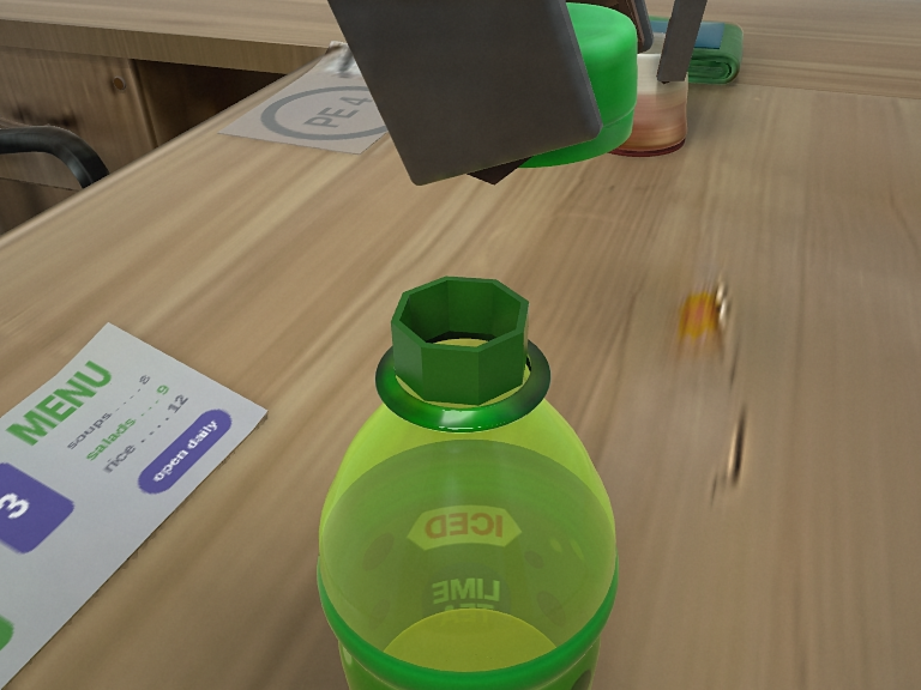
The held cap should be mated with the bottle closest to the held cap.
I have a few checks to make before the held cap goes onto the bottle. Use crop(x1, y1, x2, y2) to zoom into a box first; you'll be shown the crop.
crop(330, 0, 830, 500)
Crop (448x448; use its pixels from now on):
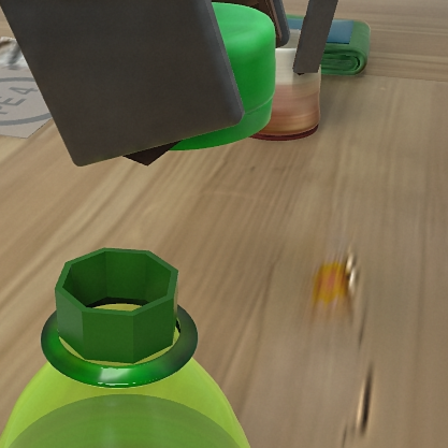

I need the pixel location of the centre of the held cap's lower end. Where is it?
(183, 116)

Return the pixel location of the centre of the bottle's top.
(117, 278)

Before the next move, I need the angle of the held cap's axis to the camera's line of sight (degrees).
70 degrees

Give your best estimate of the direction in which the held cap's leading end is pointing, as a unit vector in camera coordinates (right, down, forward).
[0.08, 0.82, 0.57]

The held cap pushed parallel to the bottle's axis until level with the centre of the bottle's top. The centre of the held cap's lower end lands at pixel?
(178, 275)

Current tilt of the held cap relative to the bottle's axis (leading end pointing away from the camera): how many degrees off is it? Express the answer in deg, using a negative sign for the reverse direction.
0

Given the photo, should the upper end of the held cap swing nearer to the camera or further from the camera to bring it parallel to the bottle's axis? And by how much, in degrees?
0 degrees

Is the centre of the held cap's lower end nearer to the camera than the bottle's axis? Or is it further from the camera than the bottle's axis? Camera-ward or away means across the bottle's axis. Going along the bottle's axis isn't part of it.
Further

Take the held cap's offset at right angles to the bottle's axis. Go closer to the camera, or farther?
Closer.
